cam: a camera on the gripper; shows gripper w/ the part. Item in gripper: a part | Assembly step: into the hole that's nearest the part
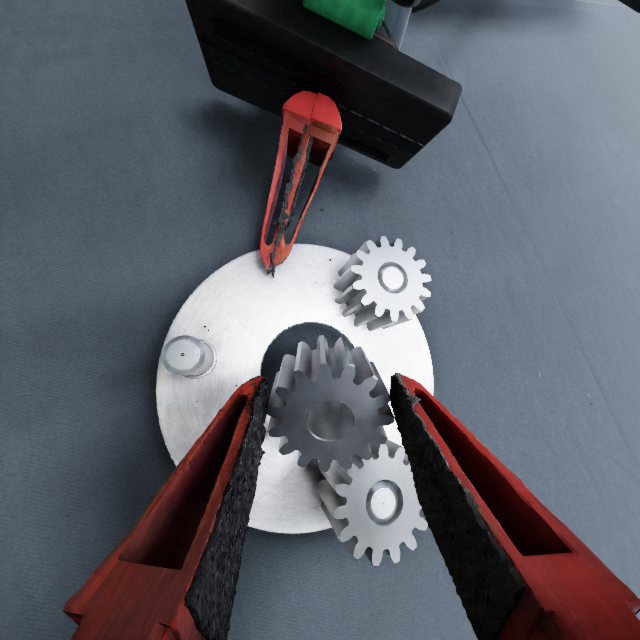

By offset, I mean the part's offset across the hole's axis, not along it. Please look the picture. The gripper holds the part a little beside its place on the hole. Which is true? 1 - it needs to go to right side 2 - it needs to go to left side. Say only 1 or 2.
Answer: 2
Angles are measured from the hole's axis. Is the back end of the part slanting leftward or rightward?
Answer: It slants leftward.
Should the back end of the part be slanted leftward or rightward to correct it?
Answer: It should be slanted rightward.
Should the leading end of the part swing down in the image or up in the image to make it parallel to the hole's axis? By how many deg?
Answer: 28° down
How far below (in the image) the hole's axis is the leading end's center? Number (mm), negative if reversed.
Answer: 4
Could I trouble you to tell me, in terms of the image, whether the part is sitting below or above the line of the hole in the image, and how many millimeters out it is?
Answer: Below, 4 mm
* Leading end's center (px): (326, 382)
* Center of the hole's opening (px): (313, 373)
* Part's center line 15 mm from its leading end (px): (328, 403)
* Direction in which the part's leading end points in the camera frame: [-0.03, -0.28, 0.96]
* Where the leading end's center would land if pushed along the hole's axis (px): (315, 381)
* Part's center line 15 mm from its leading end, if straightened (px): (337, 383)
